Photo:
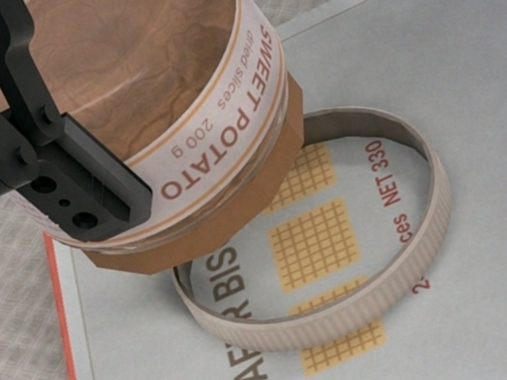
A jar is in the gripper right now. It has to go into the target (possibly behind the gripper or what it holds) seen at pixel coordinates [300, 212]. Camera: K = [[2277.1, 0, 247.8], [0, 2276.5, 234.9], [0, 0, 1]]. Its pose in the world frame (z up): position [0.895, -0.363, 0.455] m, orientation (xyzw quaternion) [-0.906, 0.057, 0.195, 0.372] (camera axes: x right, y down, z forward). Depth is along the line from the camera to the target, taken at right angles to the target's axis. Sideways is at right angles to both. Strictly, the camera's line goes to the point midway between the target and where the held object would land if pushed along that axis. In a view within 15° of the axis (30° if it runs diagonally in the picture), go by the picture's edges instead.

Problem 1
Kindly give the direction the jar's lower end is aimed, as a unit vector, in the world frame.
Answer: [0.10, 0.06, -0.99]
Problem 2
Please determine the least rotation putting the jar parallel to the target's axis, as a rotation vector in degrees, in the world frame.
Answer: [-4, 6, 0]
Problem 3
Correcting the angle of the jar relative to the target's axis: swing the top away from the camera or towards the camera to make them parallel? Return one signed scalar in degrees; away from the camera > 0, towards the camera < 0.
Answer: 1
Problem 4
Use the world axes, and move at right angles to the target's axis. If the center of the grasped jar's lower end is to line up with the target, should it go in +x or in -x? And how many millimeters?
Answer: 22.8 mm +x
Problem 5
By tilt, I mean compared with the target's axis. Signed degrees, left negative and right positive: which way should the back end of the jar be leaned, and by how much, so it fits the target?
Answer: +7°
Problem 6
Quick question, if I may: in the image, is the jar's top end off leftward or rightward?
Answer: It is off 7° leftward.
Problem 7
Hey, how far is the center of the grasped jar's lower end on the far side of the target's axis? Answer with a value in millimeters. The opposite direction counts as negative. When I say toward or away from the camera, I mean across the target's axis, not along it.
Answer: 10.3
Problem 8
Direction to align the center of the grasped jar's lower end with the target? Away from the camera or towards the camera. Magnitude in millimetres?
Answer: 10.3 mm towards
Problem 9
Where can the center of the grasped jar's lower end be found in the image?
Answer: [184, 161]
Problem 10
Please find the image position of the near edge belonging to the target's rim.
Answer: [350, 292]
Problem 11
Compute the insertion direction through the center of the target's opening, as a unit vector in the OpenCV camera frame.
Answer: [0.40, 0.65, 0.65]
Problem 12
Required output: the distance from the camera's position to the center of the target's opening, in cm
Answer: 63.7 cm
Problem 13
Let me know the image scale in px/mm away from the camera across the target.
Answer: 2.3
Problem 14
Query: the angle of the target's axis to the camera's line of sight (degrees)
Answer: 50
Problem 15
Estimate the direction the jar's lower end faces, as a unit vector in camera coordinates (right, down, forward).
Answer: [0.49, 0.58, 0.66]
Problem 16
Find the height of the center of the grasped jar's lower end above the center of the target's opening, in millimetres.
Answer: 28.3
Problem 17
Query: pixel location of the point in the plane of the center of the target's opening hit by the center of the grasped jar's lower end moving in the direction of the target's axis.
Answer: [226, 229]
